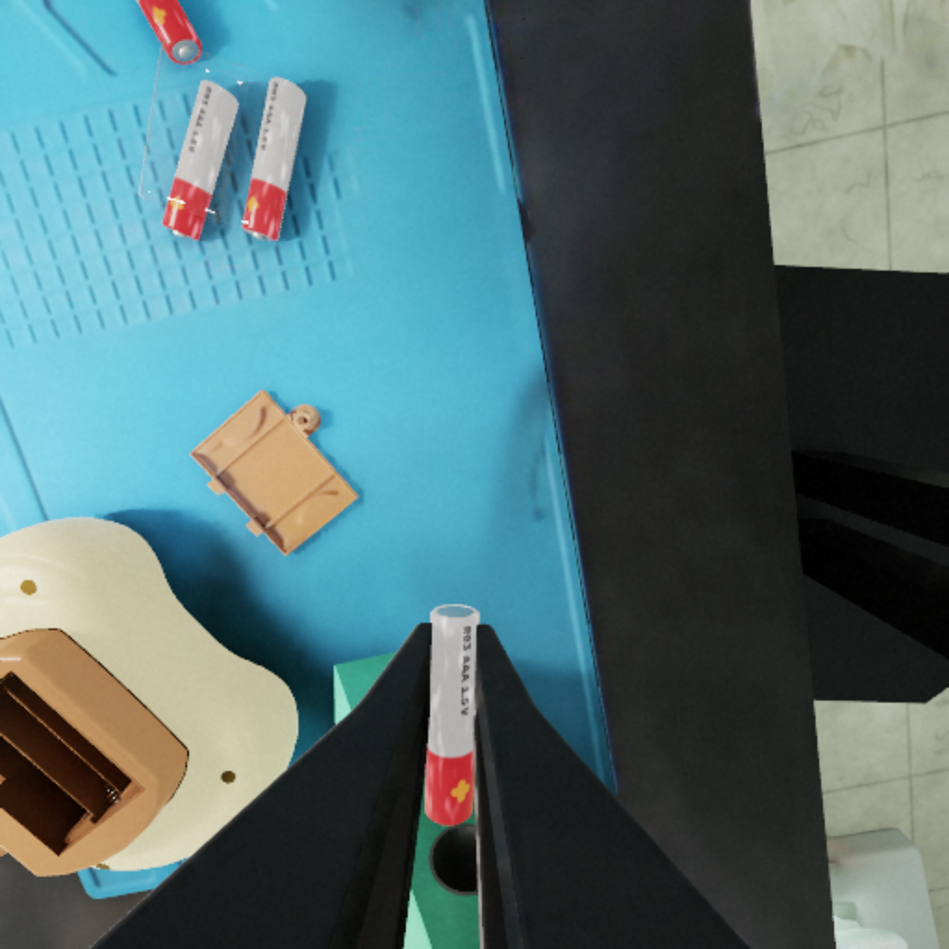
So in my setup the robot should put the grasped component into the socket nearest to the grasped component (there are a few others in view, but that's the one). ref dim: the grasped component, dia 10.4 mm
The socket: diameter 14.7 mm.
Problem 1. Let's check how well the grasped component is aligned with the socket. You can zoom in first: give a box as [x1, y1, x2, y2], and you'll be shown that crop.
[240, 589, 600, 949]
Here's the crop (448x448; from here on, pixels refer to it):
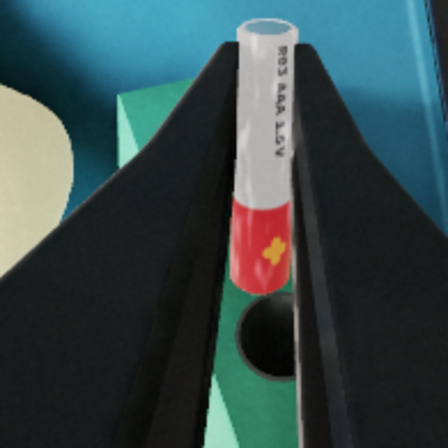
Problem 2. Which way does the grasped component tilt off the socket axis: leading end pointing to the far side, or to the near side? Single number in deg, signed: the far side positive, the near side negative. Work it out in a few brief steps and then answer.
Leading end at (259, 280)
30 mm back along its center line: (265, 107)
If it were straight, that would be at (265, 124)
The difference has a component of 19.5 px to the far side
At about 3.69 px/mm, that's 19.5 / 3.69 = 5.3 mm
Its rear end leans asin(5.3 / 30) = 10° that way, so its leading end points to the near side
=> -10
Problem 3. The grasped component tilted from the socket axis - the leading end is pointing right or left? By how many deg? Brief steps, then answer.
Leading end at (259, 280)
30 mm back along its center line: (265, 107)
If it were straight, that would be at (265, 124)
The difference has a component of 1.1 px left
At about 5.96 px/mm, that's 1.1 / 5.96 = 0.2 mm
Its rear end leans asin(0.2 / 30) = 0° that way
=> 0°
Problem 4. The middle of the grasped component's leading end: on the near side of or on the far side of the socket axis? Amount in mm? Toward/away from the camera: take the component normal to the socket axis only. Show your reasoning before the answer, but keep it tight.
Leading end at (259, 280), socket at (281, 333)
Gap along the axis ≈ 10.6 mm
Pushed straight in, it lands at (258, 331)
Its miss has a component of 1.5 px to the far side
Scale that way ≈ 5.49 px/mm
Offset = 1.5 / 5.49 = 0.3 mm
=> Far side, 0.3 mm
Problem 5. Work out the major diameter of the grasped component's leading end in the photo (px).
59 px
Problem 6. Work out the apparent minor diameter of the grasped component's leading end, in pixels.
42 px
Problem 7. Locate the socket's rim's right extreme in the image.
(323, 334)
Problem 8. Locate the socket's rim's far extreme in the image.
(282, 295)
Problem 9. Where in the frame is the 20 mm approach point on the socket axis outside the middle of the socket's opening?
(286, 235)
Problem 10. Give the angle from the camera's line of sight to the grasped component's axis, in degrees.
54°
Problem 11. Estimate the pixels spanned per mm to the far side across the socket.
5.5
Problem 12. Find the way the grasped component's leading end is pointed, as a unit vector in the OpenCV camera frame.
[-0.03, 1.00, 0.02]
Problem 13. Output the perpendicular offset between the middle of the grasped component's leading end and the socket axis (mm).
4.2 mm
